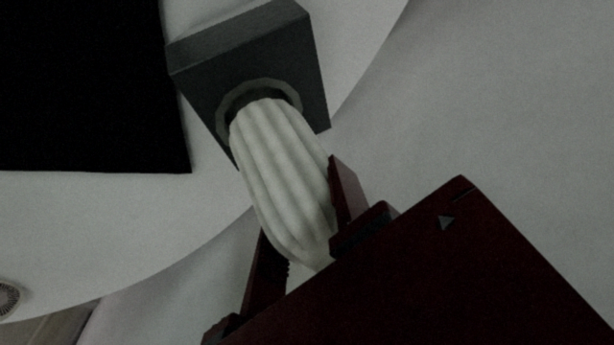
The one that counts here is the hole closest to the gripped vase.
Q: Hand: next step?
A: Swing the gripped vase's tail end 9.4 deg to the near side, pivoting on its leading end. Move the gripped vase 1.1 mm right and 4.6 mm to the far side. Then guide it straight in.

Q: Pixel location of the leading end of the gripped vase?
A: (260, 121)

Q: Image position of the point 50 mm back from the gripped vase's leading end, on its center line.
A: (286, 169)

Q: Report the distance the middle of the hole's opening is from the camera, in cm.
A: 22.4 cm

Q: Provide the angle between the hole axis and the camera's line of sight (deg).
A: 38.5 deg

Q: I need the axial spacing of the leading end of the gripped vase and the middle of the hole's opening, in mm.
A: 6.9 mm

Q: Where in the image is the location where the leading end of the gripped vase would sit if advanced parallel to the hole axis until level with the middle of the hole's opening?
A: (257, 116)

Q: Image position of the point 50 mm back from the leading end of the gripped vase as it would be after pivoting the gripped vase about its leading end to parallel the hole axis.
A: (281, 164)

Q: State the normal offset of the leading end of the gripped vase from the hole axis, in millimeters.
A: 4.8 mm
